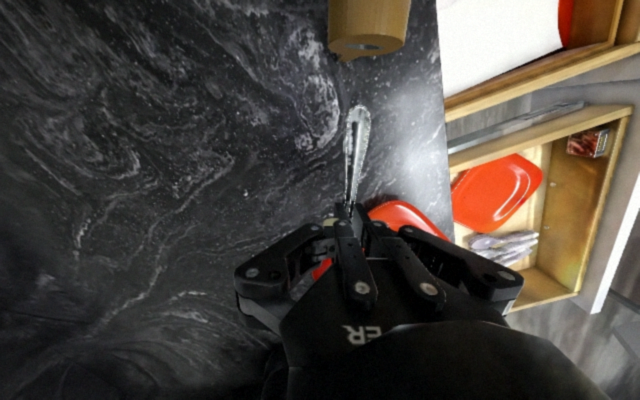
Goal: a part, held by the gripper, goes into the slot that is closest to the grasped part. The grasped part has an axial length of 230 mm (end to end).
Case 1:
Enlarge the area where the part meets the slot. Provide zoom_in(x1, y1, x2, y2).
zoom_in(260, 0, 470, 210)
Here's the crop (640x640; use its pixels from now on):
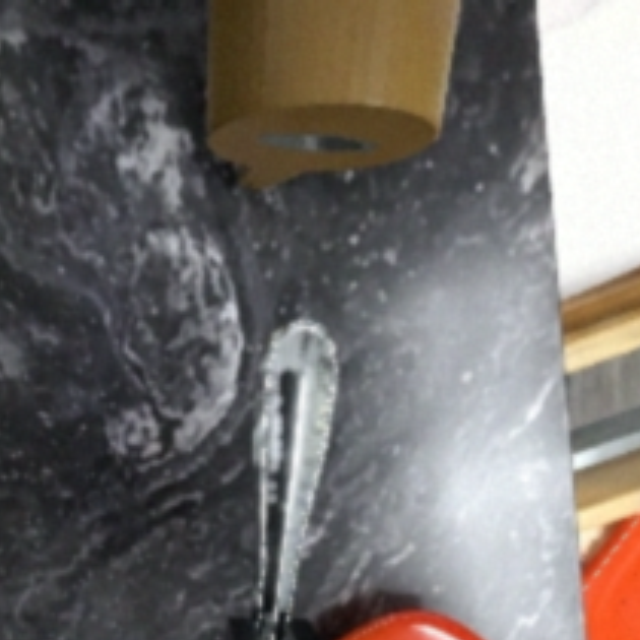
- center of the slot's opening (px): (318, 143)
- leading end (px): (304, 318)
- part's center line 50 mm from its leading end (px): (282, 529)
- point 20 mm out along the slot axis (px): (308, 255)
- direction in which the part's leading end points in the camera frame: [0.04, -0.93, -0.36]
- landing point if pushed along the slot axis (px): (320, 146)
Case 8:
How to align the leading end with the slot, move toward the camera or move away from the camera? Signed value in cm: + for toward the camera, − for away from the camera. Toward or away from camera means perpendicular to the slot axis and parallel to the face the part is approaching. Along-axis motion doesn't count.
0.2
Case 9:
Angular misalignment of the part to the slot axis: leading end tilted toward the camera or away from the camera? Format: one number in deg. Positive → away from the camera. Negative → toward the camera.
3.6
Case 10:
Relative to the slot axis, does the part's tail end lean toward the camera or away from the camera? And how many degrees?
toward, 3.6 deg
